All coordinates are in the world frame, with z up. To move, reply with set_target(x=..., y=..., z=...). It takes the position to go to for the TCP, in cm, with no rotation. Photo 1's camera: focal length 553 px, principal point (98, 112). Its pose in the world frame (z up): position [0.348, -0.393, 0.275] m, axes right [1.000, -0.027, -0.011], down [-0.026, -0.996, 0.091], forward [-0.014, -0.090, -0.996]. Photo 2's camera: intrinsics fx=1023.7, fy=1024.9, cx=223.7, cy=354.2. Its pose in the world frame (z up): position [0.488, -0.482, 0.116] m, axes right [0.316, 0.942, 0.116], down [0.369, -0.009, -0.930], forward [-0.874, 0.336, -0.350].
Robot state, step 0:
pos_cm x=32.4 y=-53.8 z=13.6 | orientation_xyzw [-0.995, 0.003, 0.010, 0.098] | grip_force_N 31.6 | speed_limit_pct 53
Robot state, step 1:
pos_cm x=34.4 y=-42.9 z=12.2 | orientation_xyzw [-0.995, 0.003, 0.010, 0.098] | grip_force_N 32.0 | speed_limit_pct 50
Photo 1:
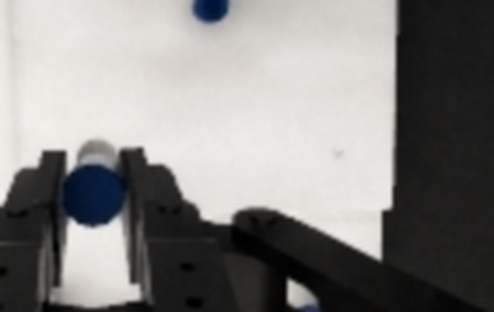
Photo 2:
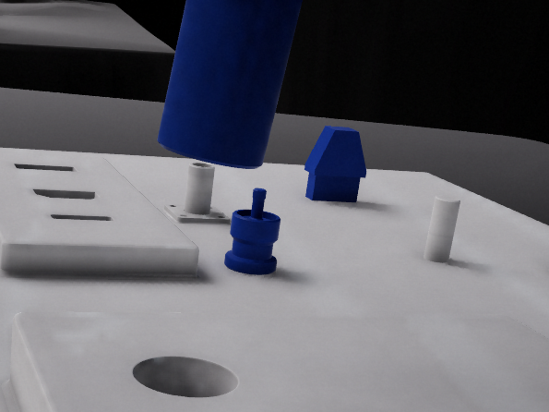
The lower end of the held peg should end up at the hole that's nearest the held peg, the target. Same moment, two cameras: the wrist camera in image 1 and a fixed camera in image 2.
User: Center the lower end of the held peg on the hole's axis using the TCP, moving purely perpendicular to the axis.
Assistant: set_target(x=34.4, y=-42.9, z=12.2)
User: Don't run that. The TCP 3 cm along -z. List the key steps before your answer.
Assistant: Now at x=34.4 y=-42.9 z=12.2
Move by x=0.0 y=0.0 z=-3.0
x: 34.4 + 0.0 = 34.4
y: -42.9 + 0.0 = -42.9
z: 12.2 - 3.0 = 9.2
Answer: set_target(x=34.4, y=-42.9, z=9.2)
